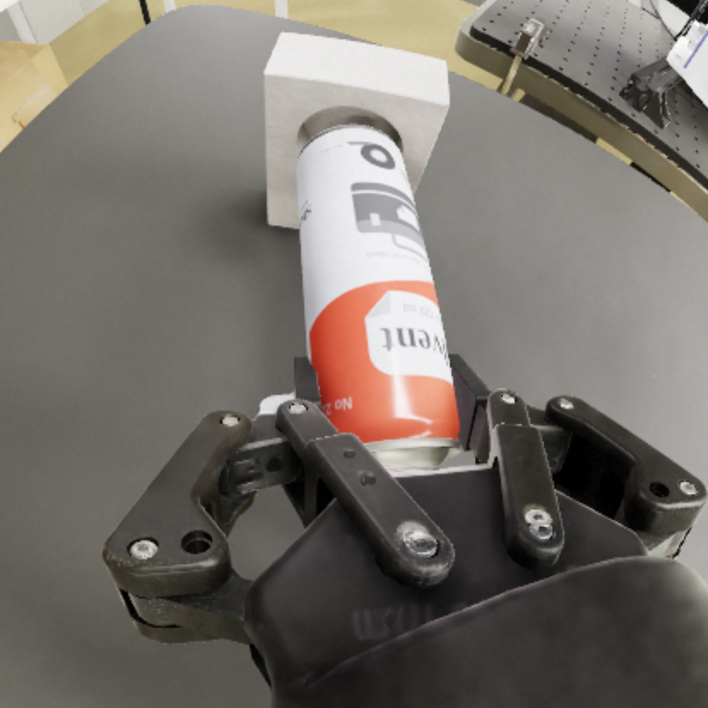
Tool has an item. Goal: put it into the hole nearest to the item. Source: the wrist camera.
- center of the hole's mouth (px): [349, 147]
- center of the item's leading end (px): [348, 163]
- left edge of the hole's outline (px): [296, 139]
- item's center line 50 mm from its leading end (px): [361, 242]
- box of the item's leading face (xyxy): [297, 123, 399, 197]
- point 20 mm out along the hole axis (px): [345, 175]
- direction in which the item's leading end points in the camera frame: [-0.06, -0.91, 0.40]
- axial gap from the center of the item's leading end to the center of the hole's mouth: 9 mm
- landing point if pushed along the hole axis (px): [350, 150]
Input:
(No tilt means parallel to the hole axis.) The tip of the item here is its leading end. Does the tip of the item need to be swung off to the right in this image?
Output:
Yes.
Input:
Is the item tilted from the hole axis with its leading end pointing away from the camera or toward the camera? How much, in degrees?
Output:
away, 4°
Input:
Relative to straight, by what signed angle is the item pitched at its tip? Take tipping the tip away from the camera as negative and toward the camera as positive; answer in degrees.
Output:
-4°
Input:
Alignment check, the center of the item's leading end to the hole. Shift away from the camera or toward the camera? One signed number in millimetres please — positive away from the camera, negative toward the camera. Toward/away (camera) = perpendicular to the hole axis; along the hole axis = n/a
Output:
-3
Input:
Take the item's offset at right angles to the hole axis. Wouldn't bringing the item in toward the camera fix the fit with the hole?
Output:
Yes
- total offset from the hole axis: 3 mm
